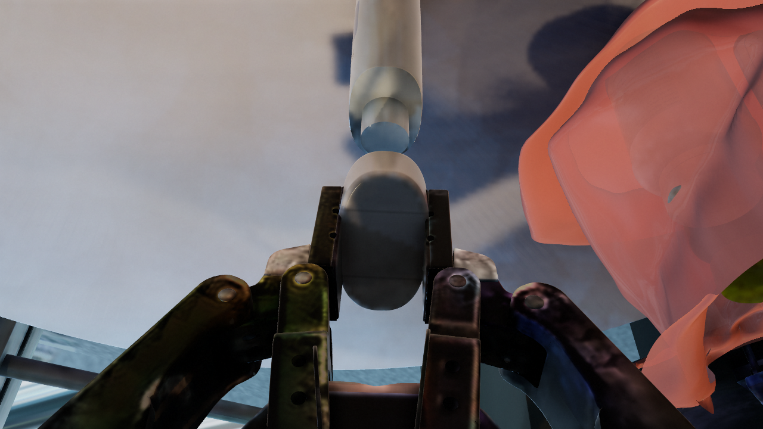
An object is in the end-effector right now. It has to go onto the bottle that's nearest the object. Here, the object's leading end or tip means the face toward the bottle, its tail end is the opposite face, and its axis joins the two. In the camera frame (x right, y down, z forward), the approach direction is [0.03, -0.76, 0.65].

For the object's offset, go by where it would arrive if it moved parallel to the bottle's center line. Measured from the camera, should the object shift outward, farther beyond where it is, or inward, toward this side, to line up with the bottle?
Outward
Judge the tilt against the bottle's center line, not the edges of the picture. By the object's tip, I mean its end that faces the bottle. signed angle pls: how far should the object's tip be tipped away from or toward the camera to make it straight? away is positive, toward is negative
-27°
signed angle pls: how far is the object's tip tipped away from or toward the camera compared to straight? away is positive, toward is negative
+27°
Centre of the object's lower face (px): (383, 218)
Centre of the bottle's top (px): (384, 140)
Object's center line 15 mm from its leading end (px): (382, 237)
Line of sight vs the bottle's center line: 43 deg
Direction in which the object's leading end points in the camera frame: [0.02, -0.38, 0.93]
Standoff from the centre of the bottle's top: 41 mm
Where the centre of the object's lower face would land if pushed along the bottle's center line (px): (386, 133)
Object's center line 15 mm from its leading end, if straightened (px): (382, 255)
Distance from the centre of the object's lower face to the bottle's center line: 4 mm
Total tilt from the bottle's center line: 27 deg
